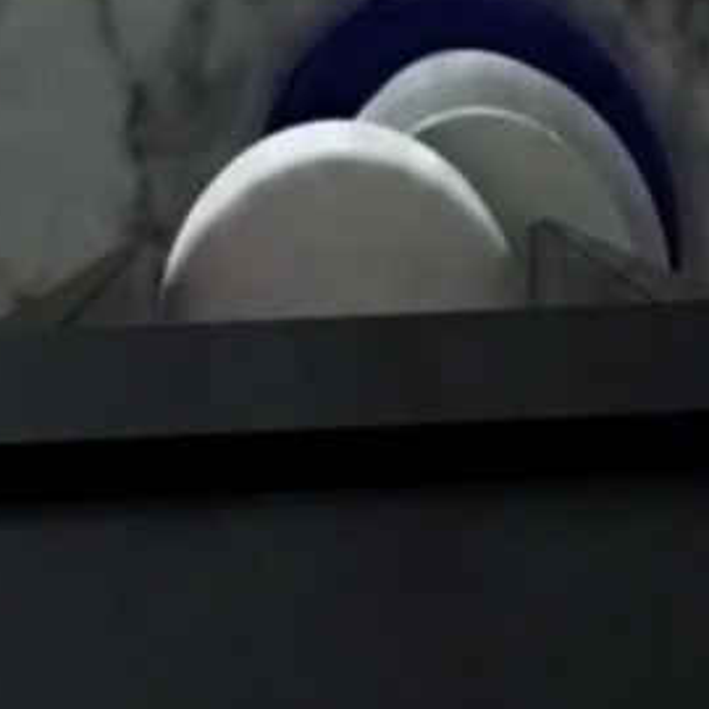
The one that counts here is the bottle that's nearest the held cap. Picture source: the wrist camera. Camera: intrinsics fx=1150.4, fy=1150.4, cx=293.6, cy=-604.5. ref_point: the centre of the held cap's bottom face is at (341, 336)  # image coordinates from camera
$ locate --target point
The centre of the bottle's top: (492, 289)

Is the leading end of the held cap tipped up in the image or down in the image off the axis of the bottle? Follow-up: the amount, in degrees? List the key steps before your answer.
Leading end at (341, 336)
10 mm back along its center line: (346, 374)
If it were straight, that would be at (335, 357)
The difference has a component of 17.9 px down in the image
At about 11.05 px/mm, that's 17.9 / 11.05 = 1.6 mm
Its back end leans asin(1.6 / 10) = 9° that way, so its leading end points up in the image
=> Up, 9°

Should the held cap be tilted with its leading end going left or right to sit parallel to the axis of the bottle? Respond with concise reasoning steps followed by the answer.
Leading end at (341, 336)
10 mm back along its center line: (346, 374)
If it were straight, that would be at (335, 357)
The difference has a component of 10.6 px right
At about 8.61 px/mm, that's 10.6 / 8.61 = 1.2 mm
Its back end leans asin(1.2 / 10) = 7° that way, so its leading end points left
=> Right

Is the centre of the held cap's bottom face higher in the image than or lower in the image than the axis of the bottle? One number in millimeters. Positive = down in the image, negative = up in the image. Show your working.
Leading end at (341, 336), bottle at (492, 289)
Gap along the axis ≈ 14.6 mm
Pushed straight on, it lands at (349, 310)
Its miss has a component of 24.1 px down in the image
Scale that way ≈ 9.32 px/mm
Offset = 24.1 / 9.32 = 2.6 mm
=> 2.6

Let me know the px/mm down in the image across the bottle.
9.3

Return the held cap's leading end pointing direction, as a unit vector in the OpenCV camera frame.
[-0.02, 0.33, 0.94]

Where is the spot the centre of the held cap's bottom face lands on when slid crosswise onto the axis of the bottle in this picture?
(498, 313)
